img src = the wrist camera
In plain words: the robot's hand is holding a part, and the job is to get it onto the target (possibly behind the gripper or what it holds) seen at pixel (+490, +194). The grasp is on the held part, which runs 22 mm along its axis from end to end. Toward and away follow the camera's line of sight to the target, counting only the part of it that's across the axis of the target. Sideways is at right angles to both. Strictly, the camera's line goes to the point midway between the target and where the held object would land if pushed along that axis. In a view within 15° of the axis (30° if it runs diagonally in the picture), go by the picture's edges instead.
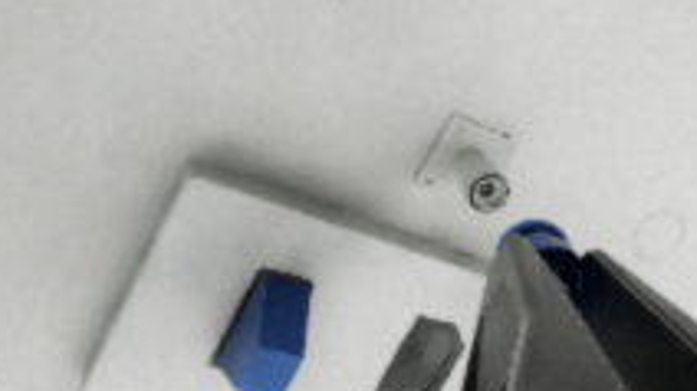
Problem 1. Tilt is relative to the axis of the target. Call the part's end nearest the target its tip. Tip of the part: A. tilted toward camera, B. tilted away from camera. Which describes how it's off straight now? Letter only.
B
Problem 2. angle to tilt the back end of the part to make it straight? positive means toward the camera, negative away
-13°
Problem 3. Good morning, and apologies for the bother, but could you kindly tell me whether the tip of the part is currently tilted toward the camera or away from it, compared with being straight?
Away
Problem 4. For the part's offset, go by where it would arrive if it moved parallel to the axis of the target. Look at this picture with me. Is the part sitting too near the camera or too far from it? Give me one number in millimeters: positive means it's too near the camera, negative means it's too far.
-6.6 mm
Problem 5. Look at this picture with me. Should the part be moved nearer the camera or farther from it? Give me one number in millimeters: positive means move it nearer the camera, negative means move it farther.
+6.6 mm
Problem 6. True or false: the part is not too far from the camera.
False
